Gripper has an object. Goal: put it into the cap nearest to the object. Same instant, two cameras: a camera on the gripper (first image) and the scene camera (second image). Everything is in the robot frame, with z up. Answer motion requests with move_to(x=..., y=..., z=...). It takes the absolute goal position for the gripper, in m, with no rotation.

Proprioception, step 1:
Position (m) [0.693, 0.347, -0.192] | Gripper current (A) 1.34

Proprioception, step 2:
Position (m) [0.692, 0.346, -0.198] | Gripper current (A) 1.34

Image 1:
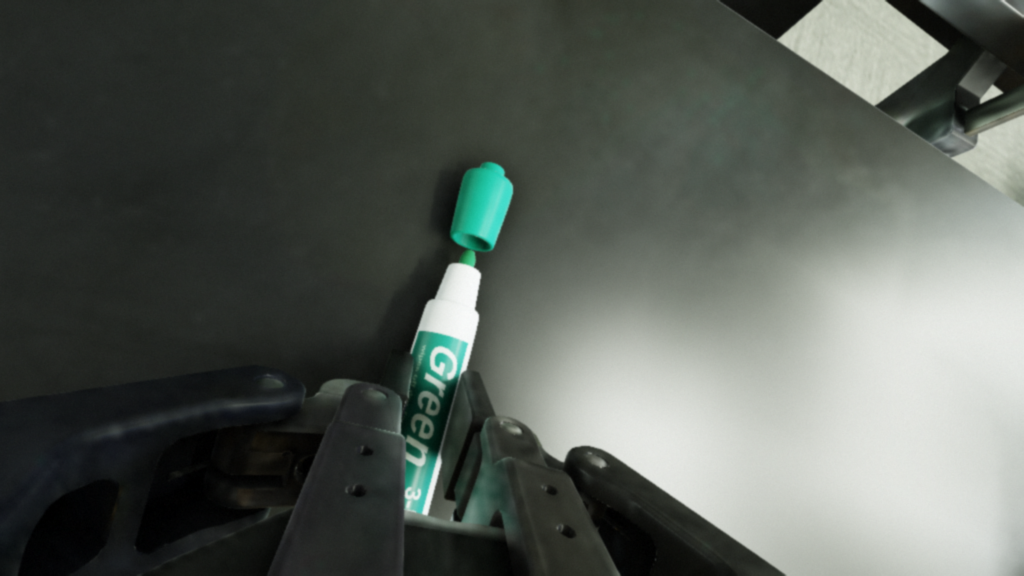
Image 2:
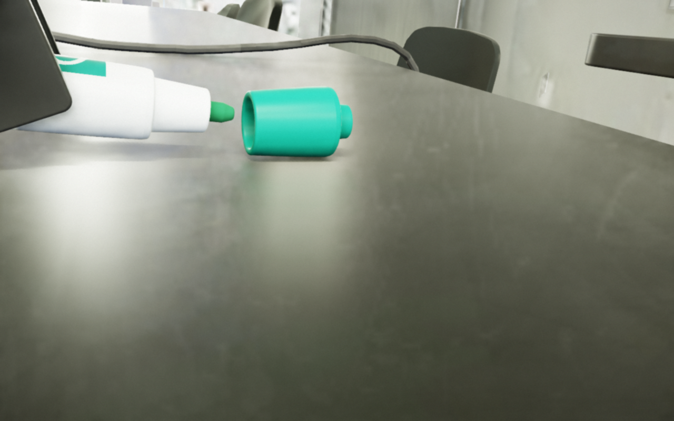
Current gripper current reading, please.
1.34 A
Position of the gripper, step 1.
[0.693, 0.347, -0.192]
